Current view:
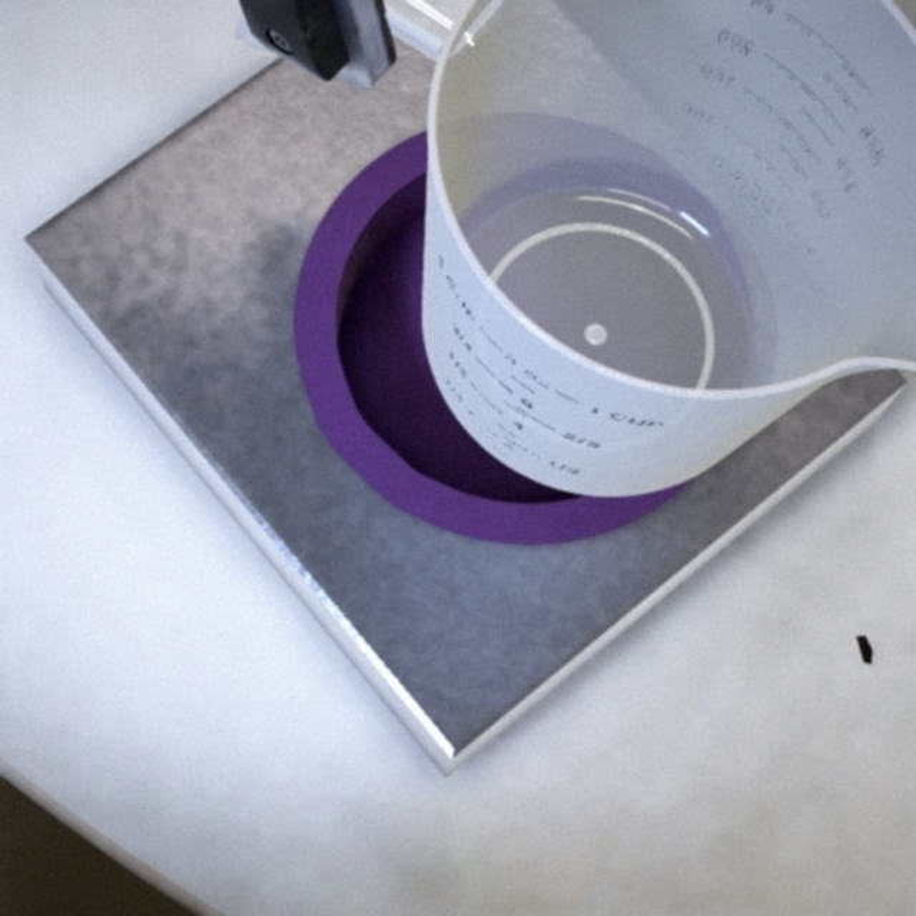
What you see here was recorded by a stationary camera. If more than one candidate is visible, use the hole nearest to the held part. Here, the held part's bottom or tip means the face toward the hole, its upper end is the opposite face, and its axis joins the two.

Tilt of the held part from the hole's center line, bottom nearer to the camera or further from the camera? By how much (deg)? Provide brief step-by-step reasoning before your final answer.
If it were straight, the held part would be seen about 21° from end-on
It's seen about 23° from end-on
Its upper end leans 23 - 21 = 2° further from the camera, so its bottom points nearer to the camera
Answer: nearer, 2°
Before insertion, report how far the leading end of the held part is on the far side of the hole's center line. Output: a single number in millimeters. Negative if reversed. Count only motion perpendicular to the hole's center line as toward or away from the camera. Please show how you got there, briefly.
Bottom at (594, 336), hole at (524, 320)
Gap along the axis ≈ 5.7 mm
Pushed straight in, it lands at (591, 346)
Its miss has a component of 6.7 px nearer to the camera
Scale that way ≈ 4.8 px/mm
Offset = 6.7 / 4.8 = 1.4 mm
Answer: -1.4
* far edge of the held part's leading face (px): (633, 195)
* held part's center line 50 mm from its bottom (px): (649, 232)
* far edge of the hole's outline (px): (572, 153)
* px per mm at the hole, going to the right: 5.1
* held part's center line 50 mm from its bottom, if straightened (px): (629, 232)
